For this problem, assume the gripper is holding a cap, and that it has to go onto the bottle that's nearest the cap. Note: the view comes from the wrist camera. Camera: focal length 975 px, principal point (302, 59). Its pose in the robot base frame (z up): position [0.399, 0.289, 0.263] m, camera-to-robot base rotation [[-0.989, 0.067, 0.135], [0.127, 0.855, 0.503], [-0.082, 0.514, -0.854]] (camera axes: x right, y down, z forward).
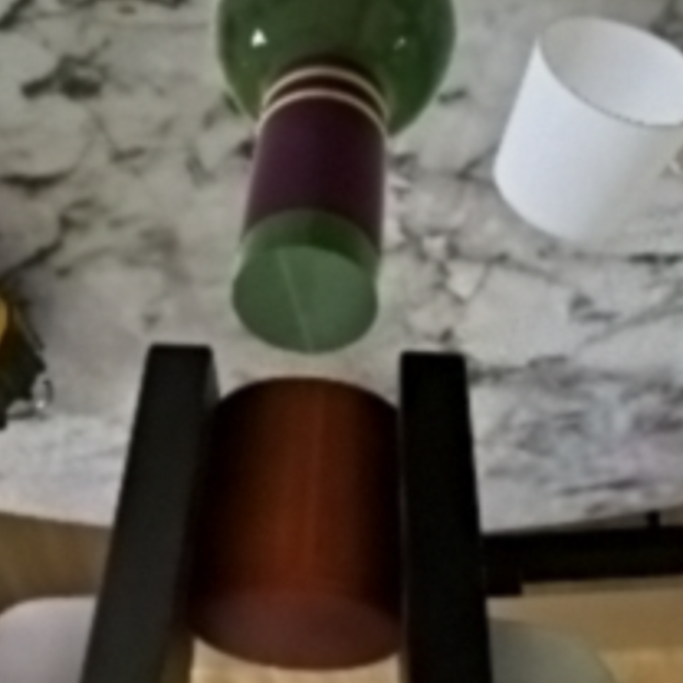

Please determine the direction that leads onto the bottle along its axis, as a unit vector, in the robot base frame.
[0.00, 0.00, -1.00]
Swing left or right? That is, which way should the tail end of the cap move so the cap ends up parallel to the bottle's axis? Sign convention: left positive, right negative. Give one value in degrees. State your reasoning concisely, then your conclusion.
Leading end at (308, 430)
20 mm back along its center line: (298, 613)
If it were straight, that would be at (293, 597)
The difference has a component of 6.7 px right
At about 9.87 px/mm, that's 6.7 / 9.87 = 0.7 mm
Its tail end leans asin(0.7 / 20) = 2° that way, so its leading end points left
So: 2
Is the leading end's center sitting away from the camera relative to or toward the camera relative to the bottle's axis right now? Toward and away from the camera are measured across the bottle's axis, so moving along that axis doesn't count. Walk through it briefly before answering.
Leading end at (308, 430), bottle at (304, 302)
Gap along the axis ≈ 22.6 mm
Pushed straight on, it lands at (321, 292)
Its miss has a component of 11.2 px toward the camera
Scale that way ≈ 5.26 px/mm
Offset = 11.2 / 5.26 = 2.1 mm
So: toward
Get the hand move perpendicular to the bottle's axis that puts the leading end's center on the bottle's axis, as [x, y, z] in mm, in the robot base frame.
[2.6, 1.7, 0.0]
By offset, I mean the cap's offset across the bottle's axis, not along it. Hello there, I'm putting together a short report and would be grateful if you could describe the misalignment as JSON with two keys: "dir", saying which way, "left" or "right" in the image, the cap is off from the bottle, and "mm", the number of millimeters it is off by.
{"dir": "right", "mm": 2.2}
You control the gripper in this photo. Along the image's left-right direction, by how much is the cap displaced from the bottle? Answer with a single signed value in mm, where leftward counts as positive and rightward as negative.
-2.2 mm
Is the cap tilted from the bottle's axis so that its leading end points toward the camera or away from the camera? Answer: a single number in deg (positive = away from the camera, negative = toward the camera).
-9
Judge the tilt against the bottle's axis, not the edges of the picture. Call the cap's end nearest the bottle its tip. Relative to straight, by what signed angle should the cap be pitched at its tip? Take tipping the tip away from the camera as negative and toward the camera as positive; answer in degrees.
-9°
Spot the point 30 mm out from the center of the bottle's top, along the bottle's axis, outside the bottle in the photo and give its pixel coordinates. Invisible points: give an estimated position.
(283, 495)
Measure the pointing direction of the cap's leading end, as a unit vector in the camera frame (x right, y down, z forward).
[0.06, -0.64, 0.76]
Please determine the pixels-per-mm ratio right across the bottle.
7.2
